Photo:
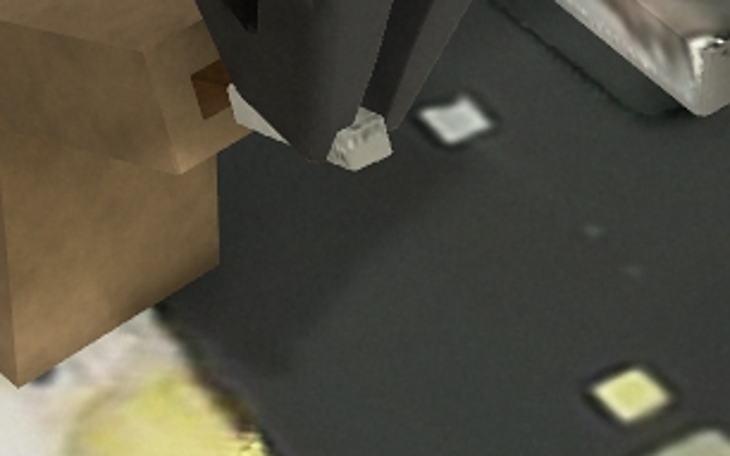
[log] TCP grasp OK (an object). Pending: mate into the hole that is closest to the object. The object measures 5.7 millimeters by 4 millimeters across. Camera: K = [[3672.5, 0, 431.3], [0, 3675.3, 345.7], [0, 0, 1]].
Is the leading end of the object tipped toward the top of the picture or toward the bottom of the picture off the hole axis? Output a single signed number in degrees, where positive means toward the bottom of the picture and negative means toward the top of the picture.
-6

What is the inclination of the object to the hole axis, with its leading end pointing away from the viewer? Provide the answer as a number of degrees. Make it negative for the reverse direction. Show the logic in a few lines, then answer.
If it were straight, the object would be seen about 39° from end-on
It's seen about 33° from end-on
Its tail end leans 39 - 33 = 6° toward the viewer, so its leading end points away from the viewer
So: +6
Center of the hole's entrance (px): (222, 83)
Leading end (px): (254, 93)
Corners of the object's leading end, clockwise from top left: (224, 86), (273, 63), (283, 100), (234, 123)
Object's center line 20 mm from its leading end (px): (359, 141)
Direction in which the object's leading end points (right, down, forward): [-0.53, -0.28, 0.80]
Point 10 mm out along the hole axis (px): (285, 98)
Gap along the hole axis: 4.9 mm
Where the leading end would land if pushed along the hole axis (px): (223, 86)
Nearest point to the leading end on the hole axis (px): (252, 90)
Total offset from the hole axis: 0.3 mm
